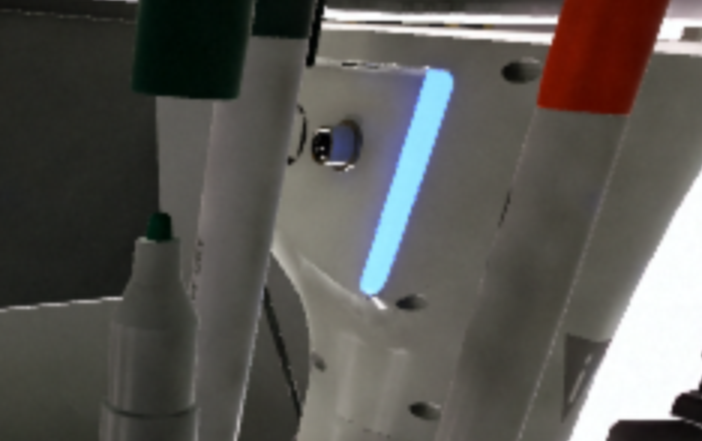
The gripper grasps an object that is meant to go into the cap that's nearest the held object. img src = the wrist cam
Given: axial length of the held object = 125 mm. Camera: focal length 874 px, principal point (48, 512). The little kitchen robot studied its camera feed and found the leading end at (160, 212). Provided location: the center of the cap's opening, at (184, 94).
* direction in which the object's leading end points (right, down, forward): [-0.01, -0.89, -0.46]
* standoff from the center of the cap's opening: 16.0 mm
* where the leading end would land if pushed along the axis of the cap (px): (173, 95)
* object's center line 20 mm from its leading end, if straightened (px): (146, 340)
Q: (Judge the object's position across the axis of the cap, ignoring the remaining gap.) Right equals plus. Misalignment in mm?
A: -1.5 mm
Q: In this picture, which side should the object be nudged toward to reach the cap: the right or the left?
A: It should be nudged toward the right.
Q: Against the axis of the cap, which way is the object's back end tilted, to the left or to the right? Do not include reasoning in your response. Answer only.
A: right
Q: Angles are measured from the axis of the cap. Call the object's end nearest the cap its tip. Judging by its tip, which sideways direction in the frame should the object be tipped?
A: Right
